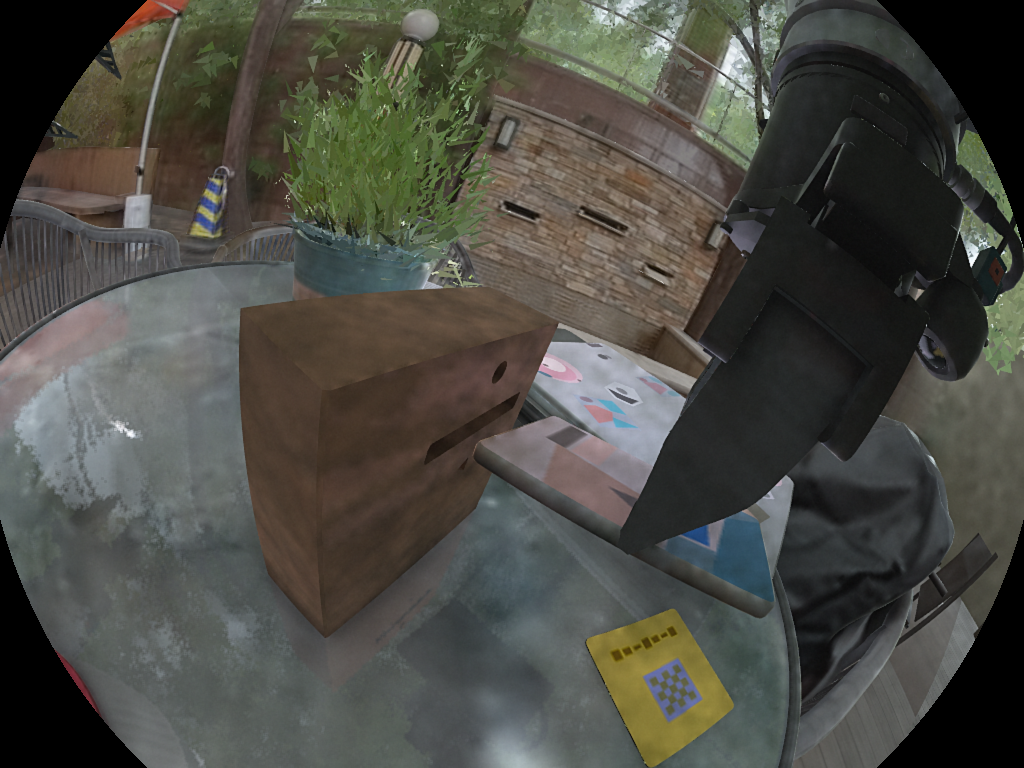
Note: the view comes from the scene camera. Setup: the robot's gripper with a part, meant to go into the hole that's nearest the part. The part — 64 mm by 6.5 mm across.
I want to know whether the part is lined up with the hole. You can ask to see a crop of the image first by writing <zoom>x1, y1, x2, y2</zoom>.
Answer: <zoom>330, 130, 930, 730</zoom>
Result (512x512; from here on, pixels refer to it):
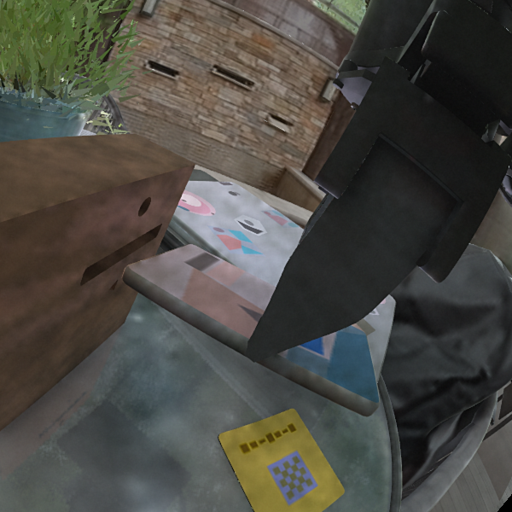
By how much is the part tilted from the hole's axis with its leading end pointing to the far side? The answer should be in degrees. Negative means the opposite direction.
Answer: 9
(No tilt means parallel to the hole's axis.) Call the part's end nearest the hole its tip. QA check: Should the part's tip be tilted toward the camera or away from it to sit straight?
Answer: The tip should be tilted 9° toward the camera.
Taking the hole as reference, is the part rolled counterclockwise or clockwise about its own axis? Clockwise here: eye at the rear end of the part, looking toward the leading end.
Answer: Clockwise
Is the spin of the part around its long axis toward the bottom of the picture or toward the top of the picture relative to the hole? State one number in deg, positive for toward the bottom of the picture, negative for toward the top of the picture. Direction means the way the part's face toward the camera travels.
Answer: -8
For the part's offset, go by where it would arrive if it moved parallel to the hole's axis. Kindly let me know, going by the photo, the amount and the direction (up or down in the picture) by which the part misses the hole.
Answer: Up, 5.1 mm
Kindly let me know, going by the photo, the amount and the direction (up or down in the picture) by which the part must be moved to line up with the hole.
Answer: Down, 5.1 mm
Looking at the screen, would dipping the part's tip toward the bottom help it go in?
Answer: No
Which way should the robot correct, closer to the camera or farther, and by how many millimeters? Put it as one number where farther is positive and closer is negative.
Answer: -3.5 mm
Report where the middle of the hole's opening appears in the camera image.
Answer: (127, 249)
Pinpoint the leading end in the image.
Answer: (160, 257)
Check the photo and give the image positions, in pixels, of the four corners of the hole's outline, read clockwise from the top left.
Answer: (84, 269), (162, 222), (156, 237), (79, 287)
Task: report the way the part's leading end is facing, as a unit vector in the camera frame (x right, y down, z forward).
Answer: [-0.80, -0.41, 0.44]
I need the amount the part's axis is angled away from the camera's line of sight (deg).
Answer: 69 degrees
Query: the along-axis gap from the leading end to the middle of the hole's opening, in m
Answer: 0.0142 m
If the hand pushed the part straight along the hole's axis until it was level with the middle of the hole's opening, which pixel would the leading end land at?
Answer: (135, 242)
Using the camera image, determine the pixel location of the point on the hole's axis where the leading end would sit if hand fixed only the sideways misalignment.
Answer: (152, 266)
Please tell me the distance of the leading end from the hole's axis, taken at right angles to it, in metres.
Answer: 0.0062 m
